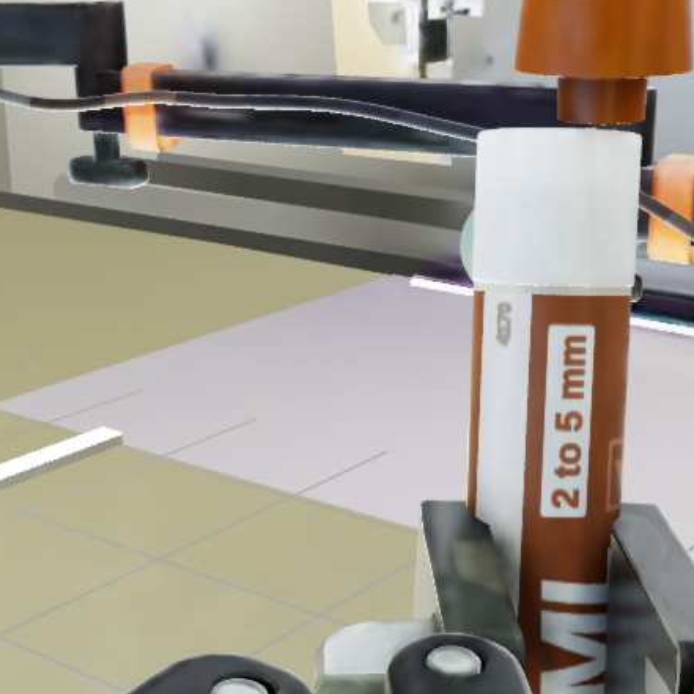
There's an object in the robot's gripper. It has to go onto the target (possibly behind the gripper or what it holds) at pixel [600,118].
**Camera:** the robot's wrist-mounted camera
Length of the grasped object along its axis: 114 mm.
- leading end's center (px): (559, 133)
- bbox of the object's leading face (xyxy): [477, 127, 641, 139]
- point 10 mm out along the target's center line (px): (596, 211)
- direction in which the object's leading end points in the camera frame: [0.03, -0.99, -0.11]
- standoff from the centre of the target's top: 2.1 mm
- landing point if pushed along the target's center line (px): (559, 114)
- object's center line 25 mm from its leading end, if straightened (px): (551, 351)
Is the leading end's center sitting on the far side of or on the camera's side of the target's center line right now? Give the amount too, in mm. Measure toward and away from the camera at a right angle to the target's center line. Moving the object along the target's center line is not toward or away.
3.6 mm to the far side
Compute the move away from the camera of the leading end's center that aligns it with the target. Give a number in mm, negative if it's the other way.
-3.6
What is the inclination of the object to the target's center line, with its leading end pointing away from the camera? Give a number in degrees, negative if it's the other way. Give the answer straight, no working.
+12
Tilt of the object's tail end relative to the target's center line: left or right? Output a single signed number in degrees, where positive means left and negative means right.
0
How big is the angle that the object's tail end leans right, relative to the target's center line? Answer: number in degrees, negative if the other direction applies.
0
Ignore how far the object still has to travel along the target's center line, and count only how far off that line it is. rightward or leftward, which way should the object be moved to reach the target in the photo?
rightward
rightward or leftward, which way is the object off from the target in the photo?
leftward
